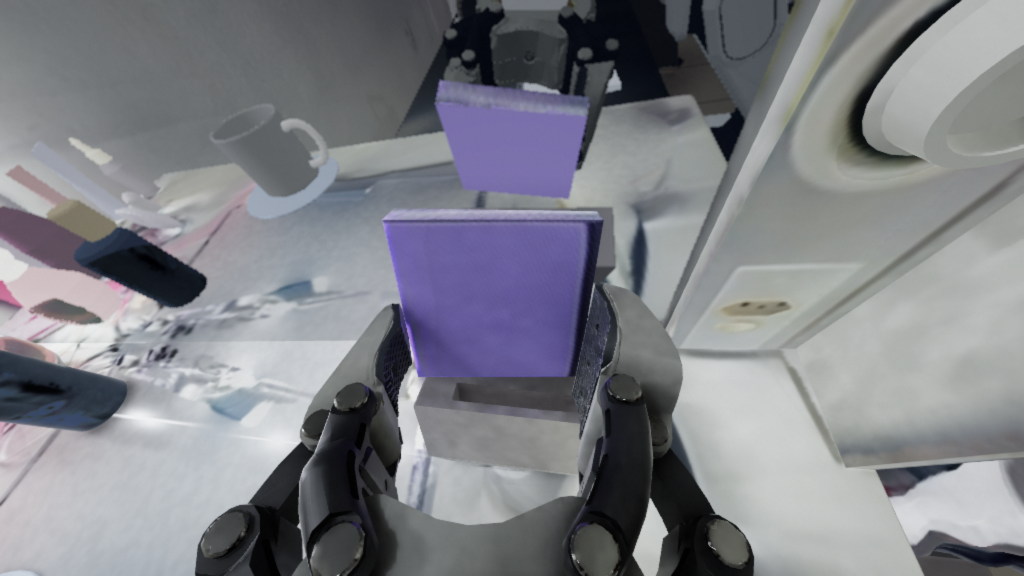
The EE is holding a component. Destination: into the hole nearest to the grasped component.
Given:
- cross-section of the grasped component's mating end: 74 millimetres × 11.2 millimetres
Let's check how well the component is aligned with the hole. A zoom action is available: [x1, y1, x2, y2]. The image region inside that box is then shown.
[260, 90, 640, 470]
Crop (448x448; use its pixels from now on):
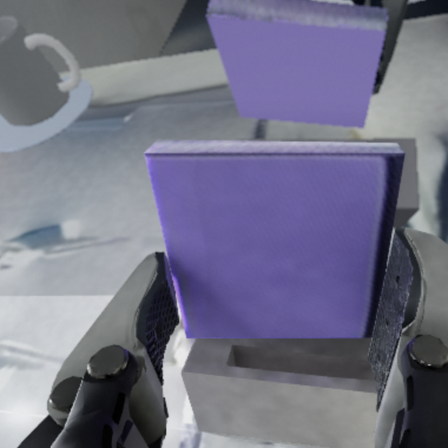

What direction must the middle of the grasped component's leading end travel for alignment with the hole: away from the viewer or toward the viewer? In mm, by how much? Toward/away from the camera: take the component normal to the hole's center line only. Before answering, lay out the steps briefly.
Leading end at (280, 329), hole at (305, 363)
Gap along the axis ≈ 34.1 mm
Pushed straight in, it lands at (282, 378)
Its miss has a component of 15.6 px toward the viewer
Scale that way ≈ 1.89 px/mm
Offset = 15.6 / 1.89 = 8.3 mm
Final answer: 8.3 mm away

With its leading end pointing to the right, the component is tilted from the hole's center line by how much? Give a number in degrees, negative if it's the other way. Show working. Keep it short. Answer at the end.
Leading end at (280, 329)
50 mm back along its center line: (278, 228)
If it were straight, that would be at (276, 228)
The difference has a component of 1.7 px to the right
At about 3.07 px/mm, that's 1.7 / 3.07 = 0.6 mm
Its back end leans asin(0.6 / 50) = 1° that way, so its leading end points to the left
Final answer: -1

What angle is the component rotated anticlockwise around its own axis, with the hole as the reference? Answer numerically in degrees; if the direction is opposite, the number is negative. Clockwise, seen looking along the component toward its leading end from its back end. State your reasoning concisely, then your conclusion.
Across its leading end, its midline runs from (189, 329) to (372, 330)
Matched to the hole, that would run from (192, 320) to (373, 339)
So it's rolled about 7° anticlockwise
Final answer: +7

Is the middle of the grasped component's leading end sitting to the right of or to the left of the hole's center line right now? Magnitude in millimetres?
10.7 mm left
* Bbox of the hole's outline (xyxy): [228, 345, 385, 381]
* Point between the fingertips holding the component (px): (279, 254)
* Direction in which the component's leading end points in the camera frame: [-0.01, 0.81, 0.58]
